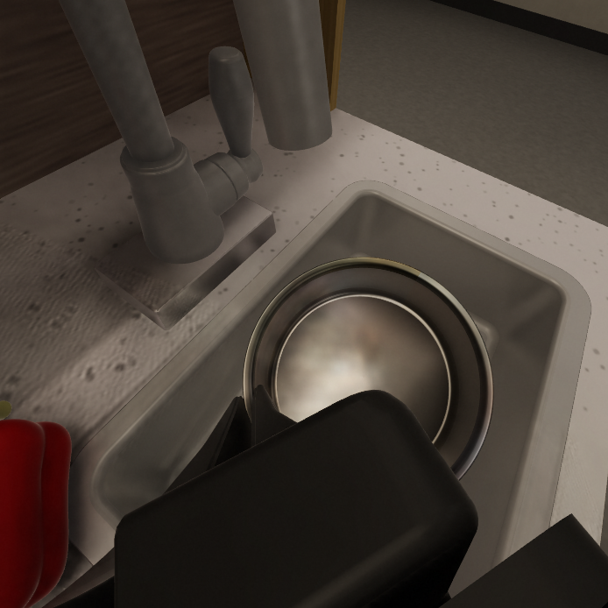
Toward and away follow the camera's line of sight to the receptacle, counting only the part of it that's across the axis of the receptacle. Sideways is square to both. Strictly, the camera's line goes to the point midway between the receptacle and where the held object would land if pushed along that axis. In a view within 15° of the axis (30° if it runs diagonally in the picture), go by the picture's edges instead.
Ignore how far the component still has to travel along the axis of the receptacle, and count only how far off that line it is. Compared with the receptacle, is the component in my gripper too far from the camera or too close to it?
It's too close to the camera.
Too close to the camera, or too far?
Too close.
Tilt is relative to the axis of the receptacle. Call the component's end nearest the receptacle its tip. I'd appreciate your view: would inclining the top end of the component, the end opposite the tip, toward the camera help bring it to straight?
No
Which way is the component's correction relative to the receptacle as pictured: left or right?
Right
